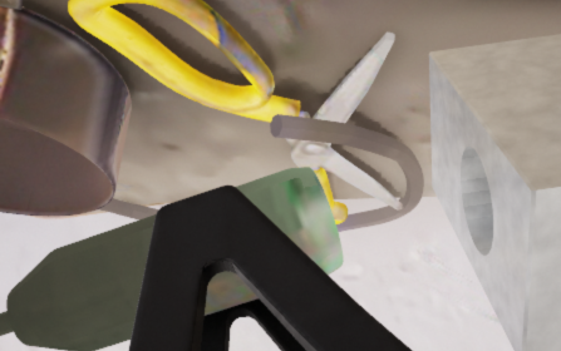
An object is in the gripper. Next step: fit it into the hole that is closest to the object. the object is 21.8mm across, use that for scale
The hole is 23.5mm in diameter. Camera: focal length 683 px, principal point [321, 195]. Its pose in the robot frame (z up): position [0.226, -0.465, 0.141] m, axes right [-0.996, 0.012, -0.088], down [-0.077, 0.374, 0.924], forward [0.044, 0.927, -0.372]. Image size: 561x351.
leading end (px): [326, 215]
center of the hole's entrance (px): [475, 200]
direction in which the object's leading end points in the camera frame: [0.94, -0.31, 0.13]
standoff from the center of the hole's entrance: 32.7 mm
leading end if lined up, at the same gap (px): [324, 222]

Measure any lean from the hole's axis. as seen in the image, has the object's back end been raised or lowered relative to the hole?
it's been lowered.

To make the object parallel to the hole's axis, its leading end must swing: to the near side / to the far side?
near side

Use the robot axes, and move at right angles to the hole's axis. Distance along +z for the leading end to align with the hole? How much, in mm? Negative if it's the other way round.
-3.3

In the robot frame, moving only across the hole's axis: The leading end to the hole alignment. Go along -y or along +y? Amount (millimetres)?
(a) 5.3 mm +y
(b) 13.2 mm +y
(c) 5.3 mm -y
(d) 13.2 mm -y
b

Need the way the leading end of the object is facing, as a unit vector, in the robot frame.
[-0.91, 0.01, -0.42]

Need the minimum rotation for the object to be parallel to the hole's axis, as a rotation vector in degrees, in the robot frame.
[0, 11, 1]

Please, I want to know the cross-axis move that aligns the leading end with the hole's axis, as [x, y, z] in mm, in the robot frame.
[0.7, 13.2, -3.3]

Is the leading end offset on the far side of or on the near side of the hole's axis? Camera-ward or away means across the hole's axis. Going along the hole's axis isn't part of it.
near side

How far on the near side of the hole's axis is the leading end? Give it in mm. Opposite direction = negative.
13.6
